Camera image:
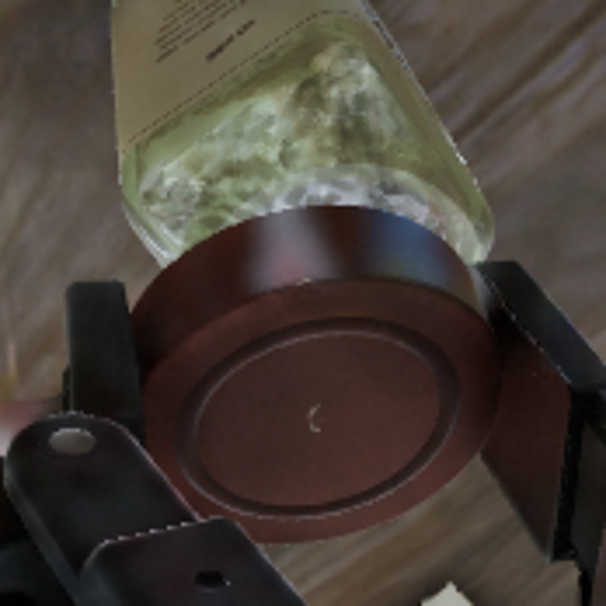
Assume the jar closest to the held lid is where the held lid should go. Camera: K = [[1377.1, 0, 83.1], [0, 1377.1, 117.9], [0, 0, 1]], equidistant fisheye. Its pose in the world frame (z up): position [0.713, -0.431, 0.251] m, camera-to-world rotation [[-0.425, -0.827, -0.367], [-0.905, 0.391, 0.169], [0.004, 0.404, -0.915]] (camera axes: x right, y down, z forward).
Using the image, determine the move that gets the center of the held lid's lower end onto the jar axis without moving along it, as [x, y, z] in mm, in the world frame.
[-2.5, -6.2, 0.0]
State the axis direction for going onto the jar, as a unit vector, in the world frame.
[0.00, 0.00, -1.00]
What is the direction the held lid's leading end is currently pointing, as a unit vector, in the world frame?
[0.19, -0.03, -0.98]
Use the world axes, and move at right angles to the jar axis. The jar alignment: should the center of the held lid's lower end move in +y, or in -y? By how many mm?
6.2 mm -y
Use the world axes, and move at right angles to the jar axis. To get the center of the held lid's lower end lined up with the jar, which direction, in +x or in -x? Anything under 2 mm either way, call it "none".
-x
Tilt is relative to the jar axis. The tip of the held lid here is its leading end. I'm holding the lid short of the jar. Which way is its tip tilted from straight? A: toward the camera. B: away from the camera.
A
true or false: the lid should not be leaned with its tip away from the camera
false
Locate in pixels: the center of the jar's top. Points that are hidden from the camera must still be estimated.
(340, 299)
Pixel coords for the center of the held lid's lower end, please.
(300, 350)
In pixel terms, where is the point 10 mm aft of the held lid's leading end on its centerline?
(315, 410)
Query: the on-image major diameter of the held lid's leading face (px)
369
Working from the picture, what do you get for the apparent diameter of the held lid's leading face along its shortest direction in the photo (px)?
260
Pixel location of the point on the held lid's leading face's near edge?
(257, 213)
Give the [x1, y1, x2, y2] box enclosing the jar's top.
[191, 164, 485, 420]
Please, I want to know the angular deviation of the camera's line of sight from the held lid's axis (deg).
46
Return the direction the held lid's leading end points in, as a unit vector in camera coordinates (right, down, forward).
[-0.05, -0.57, 0.82]
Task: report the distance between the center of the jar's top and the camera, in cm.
17.7 cm
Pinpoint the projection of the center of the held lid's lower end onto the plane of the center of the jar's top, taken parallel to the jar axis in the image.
(288, 302)
